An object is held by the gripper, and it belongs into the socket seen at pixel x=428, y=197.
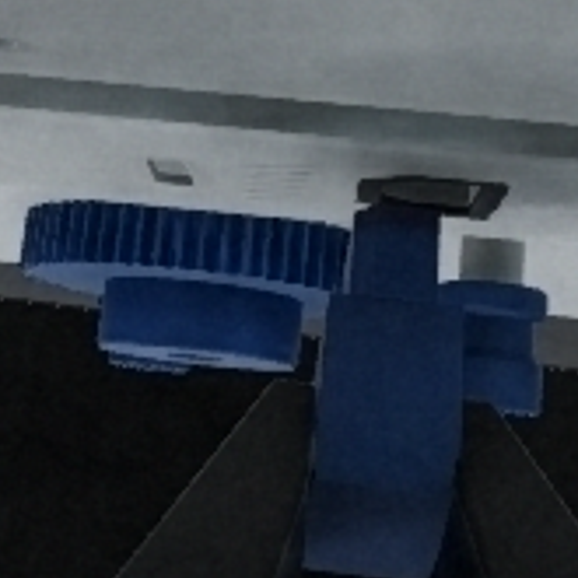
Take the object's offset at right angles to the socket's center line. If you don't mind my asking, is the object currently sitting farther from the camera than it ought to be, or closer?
closer

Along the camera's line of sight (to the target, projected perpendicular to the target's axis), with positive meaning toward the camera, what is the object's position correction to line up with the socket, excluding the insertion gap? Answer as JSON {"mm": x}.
{"mm": -10.5}

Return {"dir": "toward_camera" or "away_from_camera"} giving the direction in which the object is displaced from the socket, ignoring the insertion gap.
{"dir": "toward_camera"}

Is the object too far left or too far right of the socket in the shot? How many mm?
Left, 3.7 mm

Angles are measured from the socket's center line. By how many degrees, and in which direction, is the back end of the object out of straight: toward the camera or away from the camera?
21°, toward the camera
